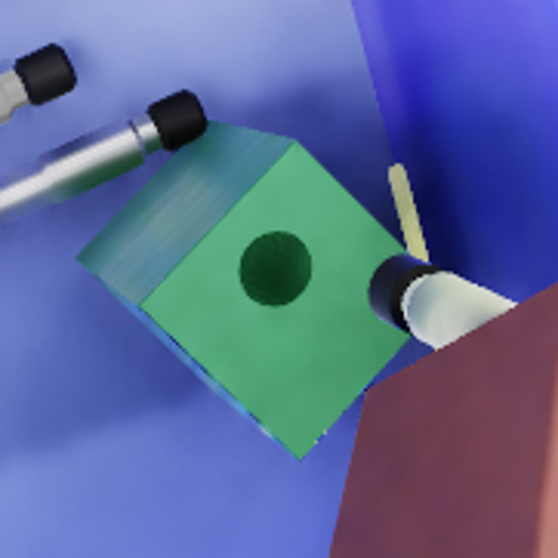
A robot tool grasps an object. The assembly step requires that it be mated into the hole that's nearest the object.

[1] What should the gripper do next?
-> Swing the object's back end 10 deg left and 6 deg up in the image, pivoting on its leading end. Shift the object 4.6 mm left and 1.0 mm down in the image. Then push it straight in.

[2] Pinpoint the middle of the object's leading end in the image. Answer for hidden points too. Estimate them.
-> (395, 286)

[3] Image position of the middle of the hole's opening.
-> (275, 269)

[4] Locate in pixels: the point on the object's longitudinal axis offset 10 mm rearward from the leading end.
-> (449, 313)

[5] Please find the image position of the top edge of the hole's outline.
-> (276, 230)

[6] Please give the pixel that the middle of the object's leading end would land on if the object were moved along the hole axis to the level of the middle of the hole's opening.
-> (323, 256)
